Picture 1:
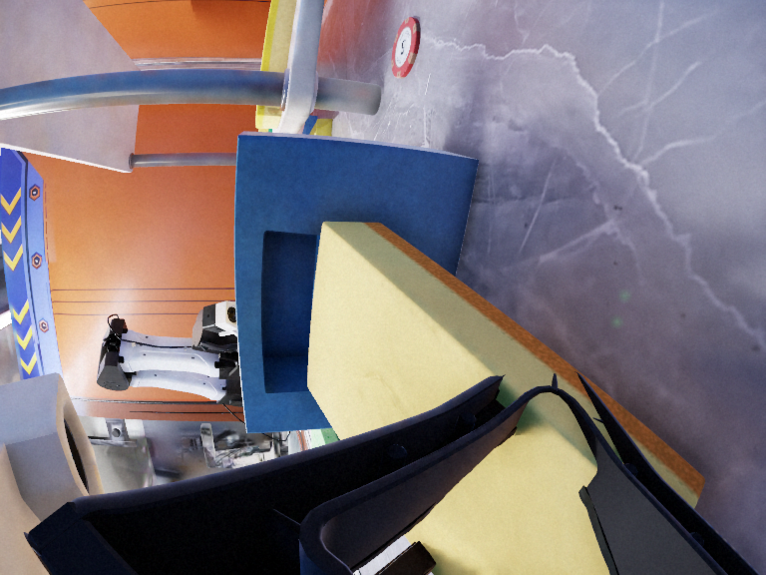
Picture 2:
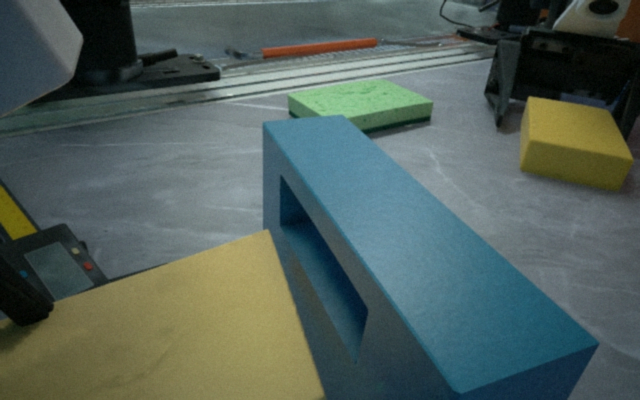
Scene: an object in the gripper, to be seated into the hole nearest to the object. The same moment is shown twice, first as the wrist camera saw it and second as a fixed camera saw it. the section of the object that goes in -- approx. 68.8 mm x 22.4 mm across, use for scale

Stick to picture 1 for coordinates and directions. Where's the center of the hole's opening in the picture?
(291, 321)

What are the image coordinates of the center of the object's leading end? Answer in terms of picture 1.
(338, 309)

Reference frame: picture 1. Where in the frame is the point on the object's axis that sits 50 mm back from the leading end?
(419, 406)

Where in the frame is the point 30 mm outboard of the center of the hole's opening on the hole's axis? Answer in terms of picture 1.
(301, 370)

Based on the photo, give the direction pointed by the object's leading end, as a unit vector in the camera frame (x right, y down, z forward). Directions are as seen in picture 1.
[-0.51, -0.48, 0.71]

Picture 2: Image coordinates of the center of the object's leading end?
(300, 316)

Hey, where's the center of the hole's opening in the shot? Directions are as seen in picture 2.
(313, 256)

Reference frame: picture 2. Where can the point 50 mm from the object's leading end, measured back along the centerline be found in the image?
(139, 375)

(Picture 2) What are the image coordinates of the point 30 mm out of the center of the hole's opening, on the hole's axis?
(216, 276)

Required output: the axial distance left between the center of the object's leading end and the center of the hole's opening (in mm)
6.8 mm

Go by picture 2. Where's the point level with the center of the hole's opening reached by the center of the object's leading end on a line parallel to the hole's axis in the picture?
(320, 311)

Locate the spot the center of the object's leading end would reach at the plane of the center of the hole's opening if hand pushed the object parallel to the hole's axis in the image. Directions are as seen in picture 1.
(335, 301)

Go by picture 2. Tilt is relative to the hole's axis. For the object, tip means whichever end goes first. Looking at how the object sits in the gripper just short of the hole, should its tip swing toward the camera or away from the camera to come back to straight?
Its tip should swing 14° away from the camera.

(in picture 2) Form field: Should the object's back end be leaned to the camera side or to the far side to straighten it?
The back end should be leaned 14° to the camera side.

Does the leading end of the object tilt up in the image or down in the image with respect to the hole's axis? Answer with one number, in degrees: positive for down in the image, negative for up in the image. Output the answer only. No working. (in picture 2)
-7

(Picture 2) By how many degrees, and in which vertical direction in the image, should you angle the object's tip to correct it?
7° down

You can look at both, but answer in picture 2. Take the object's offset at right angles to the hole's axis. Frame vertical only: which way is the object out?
Toward the bottom

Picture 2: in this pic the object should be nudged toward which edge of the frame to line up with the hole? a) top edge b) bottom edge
a

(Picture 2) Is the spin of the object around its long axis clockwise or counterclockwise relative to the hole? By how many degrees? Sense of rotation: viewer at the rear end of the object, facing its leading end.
0 degrees

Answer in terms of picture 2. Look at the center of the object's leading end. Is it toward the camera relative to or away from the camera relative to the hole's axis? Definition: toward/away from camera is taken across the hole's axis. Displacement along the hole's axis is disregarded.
away

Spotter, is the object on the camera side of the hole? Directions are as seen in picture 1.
Yes

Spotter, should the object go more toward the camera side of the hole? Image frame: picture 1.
No
